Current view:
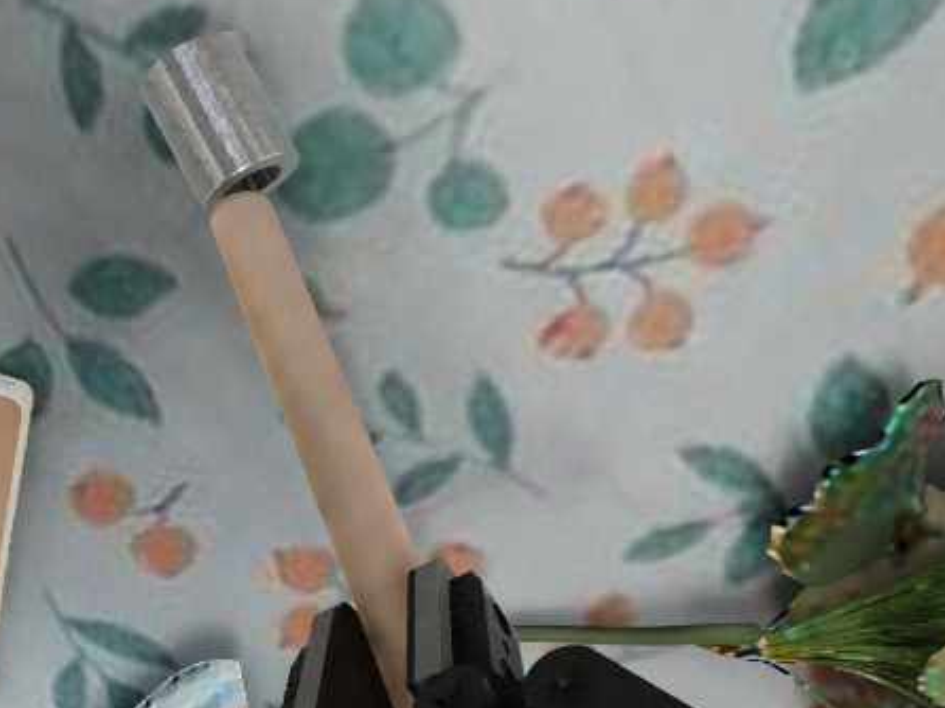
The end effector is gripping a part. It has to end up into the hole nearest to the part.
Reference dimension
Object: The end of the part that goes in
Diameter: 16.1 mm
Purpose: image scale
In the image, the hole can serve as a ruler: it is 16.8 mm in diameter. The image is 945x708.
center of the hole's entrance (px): (252, 184)
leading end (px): (236, 203)
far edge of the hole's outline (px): (256, 193)
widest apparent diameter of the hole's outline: 66 px
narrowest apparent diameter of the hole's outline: 20 px
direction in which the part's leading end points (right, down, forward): [-0.34, -0.86, 0.38]
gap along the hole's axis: 3 mm
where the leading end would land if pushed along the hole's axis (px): (230, 192)
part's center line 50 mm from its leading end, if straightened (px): (331, 377)

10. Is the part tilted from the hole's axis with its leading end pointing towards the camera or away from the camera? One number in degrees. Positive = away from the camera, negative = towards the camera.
20

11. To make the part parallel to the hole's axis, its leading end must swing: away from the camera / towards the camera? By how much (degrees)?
towards, 20°

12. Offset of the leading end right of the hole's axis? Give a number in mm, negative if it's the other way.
-6

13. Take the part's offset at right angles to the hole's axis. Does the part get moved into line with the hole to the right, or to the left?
right

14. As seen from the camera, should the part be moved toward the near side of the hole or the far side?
far

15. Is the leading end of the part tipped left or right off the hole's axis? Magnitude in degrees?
right, 6°

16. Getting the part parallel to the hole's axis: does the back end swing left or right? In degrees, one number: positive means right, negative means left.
6
